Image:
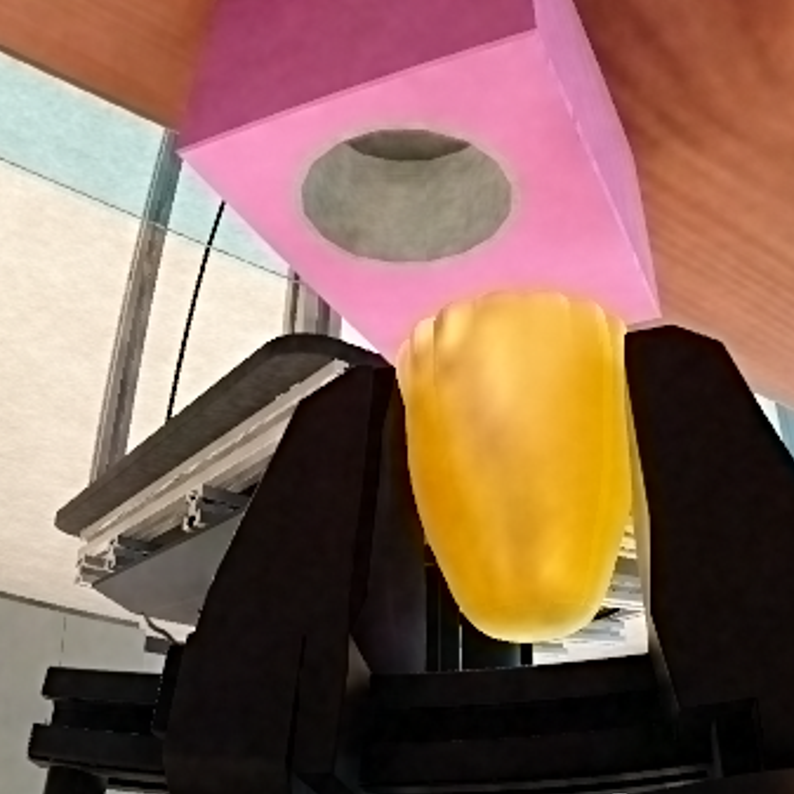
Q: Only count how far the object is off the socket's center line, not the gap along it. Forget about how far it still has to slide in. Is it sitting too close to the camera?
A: Yes
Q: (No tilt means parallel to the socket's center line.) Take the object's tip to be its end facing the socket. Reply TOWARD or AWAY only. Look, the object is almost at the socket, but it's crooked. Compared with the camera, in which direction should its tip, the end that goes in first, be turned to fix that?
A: TOWARD
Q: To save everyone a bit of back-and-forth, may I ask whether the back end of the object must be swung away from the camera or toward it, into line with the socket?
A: Away
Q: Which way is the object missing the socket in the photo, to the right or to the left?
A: It's missing it to the right.
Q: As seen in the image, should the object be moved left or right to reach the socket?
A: Left
